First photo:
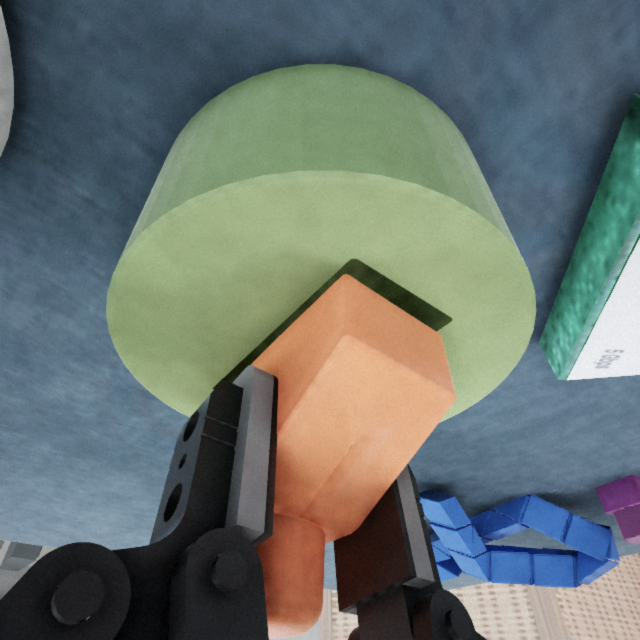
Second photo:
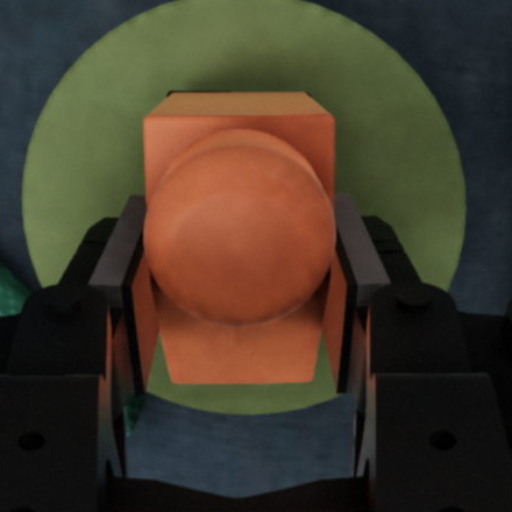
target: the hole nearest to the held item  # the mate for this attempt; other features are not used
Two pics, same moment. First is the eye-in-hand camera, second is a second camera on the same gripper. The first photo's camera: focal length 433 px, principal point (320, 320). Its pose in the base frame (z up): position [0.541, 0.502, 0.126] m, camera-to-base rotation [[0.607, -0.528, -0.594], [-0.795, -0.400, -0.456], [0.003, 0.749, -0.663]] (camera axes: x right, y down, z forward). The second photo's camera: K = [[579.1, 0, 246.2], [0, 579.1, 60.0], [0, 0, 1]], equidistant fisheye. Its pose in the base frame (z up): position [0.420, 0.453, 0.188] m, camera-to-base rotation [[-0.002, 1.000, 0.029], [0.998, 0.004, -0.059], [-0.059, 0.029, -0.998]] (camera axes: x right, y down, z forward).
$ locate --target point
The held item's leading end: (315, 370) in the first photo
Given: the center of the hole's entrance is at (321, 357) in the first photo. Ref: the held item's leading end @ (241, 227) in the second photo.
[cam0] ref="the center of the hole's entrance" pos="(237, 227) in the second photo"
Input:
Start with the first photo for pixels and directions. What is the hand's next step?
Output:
Swing the held item's tail end 2.8 degrees away from the camera, pivoting on its leading end. Shift the held item 1.6 mm right. Then push it straight in.
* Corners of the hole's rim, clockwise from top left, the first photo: (211, 389), (352, 256), (455, 319), (301, 421)
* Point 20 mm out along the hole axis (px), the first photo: (321, 423)
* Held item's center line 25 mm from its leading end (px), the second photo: (239, 270)
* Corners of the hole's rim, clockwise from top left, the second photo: (166, 90), (311, 91), (304, 347), (173, 342)
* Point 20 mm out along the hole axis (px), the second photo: (230, 257)
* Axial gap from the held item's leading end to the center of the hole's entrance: 4.1 mm
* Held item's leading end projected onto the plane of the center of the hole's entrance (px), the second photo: (242, 222)
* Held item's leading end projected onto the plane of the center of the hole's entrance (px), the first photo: (315, 358)
